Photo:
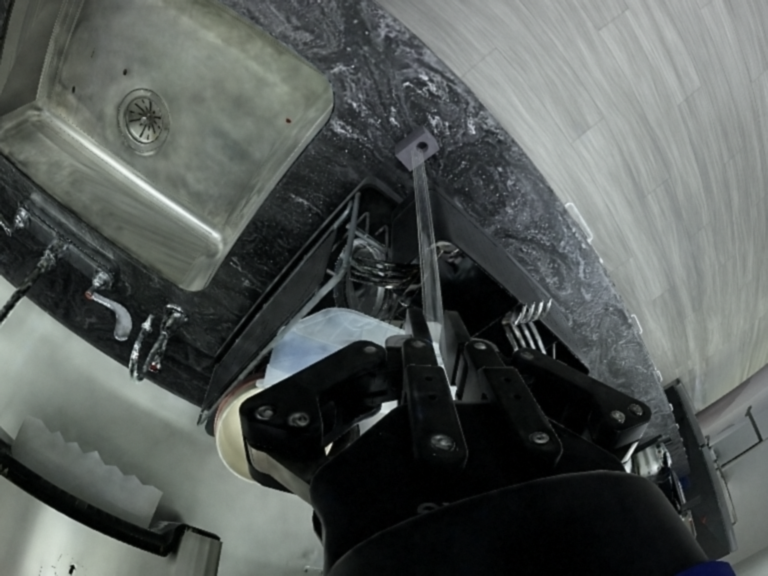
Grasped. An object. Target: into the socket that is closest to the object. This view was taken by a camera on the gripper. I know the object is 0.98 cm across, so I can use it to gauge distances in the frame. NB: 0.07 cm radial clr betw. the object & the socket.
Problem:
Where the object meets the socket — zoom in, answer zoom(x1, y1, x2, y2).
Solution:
zoom(370, 110, 470, 210)
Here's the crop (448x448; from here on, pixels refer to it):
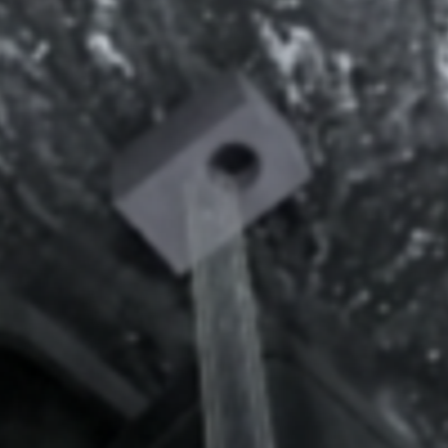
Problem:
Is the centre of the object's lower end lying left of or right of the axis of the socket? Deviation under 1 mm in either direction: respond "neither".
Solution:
Left
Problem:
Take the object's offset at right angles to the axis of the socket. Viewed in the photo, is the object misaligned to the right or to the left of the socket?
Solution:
Left
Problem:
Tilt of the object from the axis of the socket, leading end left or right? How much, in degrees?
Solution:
Right, 2°
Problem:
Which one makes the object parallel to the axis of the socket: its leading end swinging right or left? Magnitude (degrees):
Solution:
Left, 2°
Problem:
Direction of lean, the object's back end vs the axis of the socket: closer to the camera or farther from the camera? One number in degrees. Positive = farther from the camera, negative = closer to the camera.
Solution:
6
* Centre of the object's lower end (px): [210, 188]
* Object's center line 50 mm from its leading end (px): [224, 311]
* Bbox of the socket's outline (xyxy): [207, 142, 260, 192]
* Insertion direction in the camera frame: [0.02, -0.67, 0.75]
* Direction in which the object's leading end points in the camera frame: [0.03, -0.75, 0.66]
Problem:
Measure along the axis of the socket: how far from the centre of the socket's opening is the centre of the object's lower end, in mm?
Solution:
Unclear from this far: about 0 to 31 mm. A closer look would settle it.
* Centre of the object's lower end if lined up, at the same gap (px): [239, 189]
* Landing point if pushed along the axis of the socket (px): [205, 167]
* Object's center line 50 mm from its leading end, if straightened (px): [227, 282]
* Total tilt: 7°
